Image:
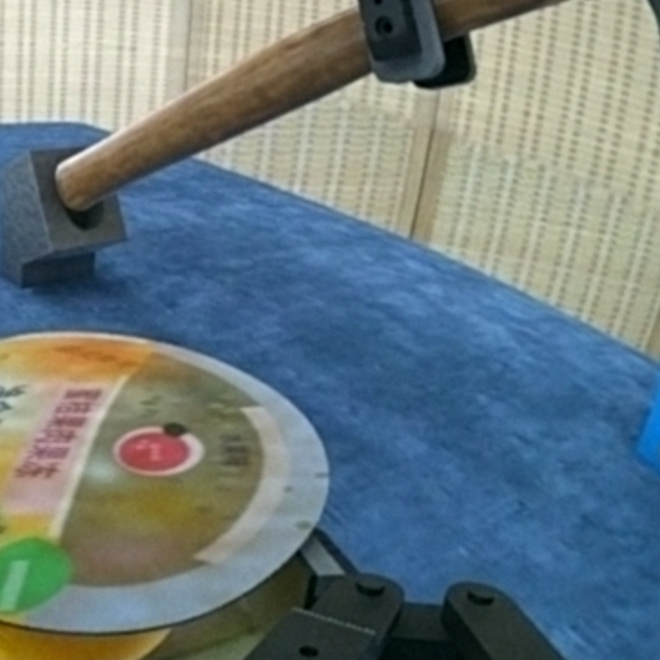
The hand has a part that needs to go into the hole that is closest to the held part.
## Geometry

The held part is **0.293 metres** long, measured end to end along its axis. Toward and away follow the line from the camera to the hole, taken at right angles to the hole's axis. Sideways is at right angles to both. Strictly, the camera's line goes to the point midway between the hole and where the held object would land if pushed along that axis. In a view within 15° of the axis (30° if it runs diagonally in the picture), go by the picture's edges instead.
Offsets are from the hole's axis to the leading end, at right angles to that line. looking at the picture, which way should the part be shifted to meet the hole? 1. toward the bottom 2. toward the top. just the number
1
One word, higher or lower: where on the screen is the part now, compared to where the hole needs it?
higher
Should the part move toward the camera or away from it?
away
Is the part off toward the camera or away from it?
toward
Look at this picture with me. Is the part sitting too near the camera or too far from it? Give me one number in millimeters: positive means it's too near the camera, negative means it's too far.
+3.8 mm
